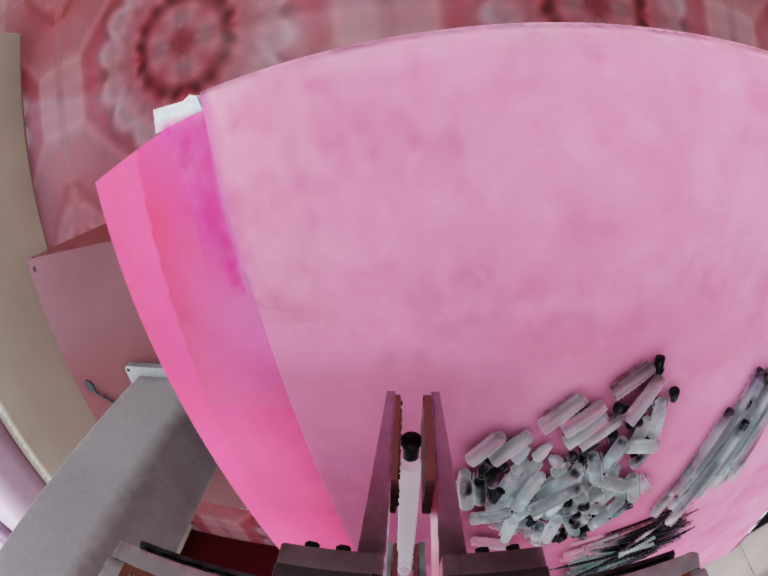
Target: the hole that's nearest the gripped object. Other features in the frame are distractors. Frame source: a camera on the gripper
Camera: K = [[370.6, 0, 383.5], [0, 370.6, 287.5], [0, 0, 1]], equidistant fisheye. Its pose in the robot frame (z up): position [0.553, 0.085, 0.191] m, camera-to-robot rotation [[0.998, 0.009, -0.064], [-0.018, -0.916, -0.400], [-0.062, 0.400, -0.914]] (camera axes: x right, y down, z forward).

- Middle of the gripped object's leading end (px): (410, 455)
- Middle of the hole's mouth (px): (410, 463)
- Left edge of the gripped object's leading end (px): (402, 455)
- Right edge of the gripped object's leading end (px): (419, 455)
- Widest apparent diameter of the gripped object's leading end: 17 px
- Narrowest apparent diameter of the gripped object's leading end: 12 px
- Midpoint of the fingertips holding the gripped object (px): (412, 413)
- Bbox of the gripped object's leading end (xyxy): [402, 449, 419, 461]
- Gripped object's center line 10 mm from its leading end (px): (411, 440)
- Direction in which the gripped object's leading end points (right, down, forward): [0.03, 0.91, 0.42]
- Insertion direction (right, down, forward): [0.02, 0.93, 0.37]
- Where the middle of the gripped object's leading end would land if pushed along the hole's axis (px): (410, 459)
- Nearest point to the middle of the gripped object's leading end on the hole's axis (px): (410, 459)
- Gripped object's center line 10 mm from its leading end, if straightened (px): (411, 439)
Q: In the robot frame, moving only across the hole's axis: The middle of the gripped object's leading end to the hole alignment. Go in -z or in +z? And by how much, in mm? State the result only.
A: 2.5 mm +z
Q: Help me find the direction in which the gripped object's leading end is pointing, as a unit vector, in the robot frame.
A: [0.01, -1.00, -0.03]
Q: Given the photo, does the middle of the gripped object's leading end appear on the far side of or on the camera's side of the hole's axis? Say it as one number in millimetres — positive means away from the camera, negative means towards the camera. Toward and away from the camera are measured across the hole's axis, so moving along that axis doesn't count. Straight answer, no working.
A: 2.5
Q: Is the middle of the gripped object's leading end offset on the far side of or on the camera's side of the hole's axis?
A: Far side
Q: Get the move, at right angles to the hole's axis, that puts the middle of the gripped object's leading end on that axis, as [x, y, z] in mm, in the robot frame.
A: [-0.1, 0.1, 2.5]
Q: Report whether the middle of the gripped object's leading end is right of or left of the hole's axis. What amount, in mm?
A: 0.0 mm
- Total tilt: 3°
